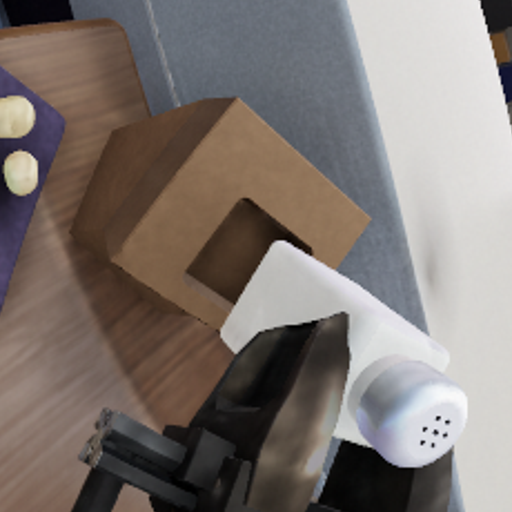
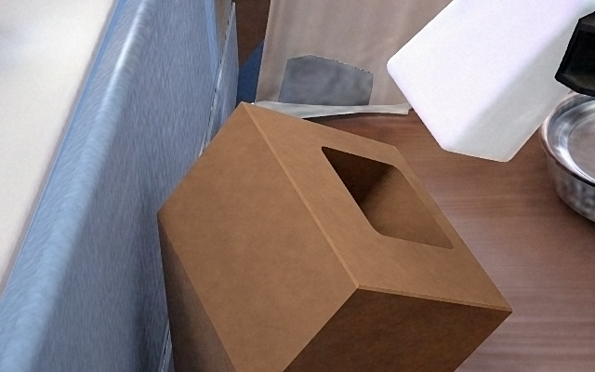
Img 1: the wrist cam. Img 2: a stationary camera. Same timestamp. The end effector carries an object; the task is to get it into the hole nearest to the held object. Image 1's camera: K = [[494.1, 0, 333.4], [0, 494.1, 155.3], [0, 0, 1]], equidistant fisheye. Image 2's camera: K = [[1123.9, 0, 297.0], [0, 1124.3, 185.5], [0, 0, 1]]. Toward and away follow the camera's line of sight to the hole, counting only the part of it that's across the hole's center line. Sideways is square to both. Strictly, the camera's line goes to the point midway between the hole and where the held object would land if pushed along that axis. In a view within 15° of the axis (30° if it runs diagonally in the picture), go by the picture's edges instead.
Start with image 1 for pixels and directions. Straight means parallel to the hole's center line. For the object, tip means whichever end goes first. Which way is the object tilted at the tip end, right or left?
Right
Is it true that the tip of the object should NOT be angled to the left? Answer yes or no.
no
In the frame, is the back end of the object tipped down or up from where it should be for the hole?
up
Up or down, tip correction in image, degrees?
Up 2°
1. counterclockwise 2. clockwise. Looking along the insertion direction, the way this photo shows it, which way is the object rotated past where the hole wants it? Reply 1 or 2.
1
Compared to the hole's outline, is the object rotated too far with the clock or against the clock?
against
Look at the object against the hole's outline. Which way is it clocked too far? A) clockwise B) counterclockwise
B
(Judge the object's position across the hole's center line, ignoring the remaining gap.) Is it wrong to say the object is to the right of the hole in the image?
No
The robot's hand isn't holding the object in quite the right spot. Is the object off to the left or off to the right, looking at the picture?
It's off to the right.
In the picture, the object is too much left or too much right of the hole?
Too much right
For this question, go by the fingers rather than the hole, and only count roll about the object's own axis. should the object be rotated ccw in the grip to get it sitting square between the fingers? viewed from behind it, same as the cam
no
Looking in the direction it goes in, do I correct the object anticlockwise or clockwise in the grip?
clockwise
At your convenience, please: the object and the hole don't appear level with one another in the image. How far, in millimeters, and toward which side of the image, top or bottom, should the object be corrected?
Toward the top, 6.2 mm
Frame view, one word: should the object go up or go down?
up
